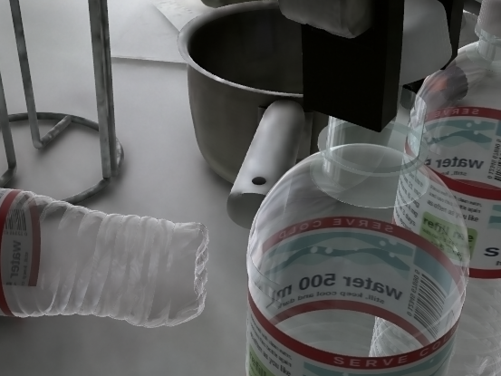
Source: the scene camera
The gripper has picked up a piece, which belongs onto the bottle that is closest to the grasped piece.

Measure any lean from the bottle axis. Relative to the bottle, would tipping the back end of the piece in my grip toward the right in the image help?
Yes
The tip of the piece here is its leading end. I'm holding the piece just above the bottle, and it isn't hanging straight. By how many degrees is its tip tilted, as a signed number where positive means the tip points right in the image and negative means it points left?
17°
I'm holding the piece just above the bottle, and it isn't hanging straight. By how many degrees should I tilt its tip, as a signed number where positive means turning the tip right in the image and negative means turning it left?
-17°
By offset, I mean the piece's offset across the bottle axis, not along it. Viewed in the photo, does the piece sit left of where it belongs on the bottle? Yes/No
No
